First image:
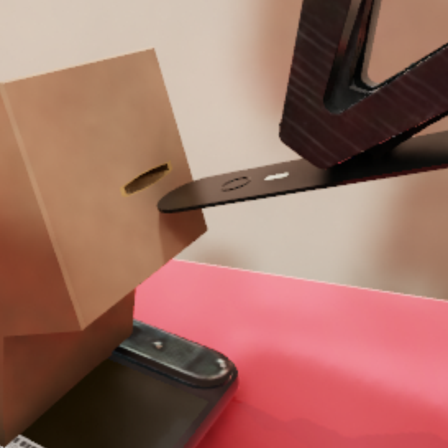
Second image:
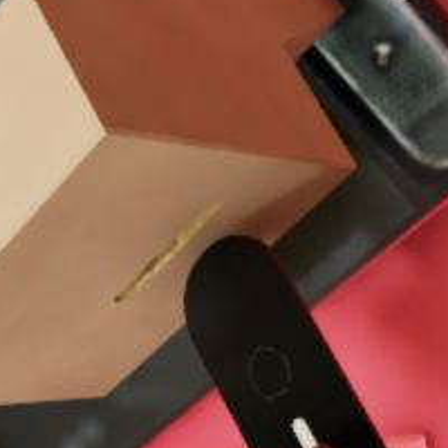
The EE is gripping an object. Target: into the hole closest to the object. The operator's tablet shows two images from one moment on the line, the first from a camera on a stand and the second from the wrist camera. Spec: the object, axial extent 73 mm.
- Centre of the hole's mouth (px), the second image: (163,256)
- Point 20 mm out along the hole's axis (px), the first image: (231,159)
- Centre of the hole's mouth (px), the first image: (147,178)
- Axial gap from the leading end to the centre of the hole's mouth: 0.6 mm
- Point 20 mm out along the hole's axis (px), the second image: (237,395)
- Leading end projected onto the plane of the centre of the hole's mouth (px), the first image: (160,200)
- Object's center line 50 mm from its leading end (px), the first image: (401,156)
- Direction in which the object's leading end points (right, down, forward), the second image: [-0.43, -0.85, 0.32]
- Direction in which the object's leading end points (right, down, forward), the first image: [-0.81, 0.13, 0.57]
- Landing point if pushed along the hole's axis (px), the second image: (204,246)
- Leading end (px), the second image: (207,251)
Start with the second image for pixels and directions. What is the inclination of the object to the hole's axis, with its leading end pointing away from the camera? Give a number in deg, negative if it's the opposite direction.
-1
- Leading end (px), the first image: (163,199)
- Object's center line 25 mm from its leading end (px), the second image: (301,424)
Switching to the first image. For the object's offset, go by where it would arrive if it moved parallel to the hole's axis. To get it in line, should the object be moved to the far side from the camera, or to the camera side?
To the camera side, 3.2 mm.
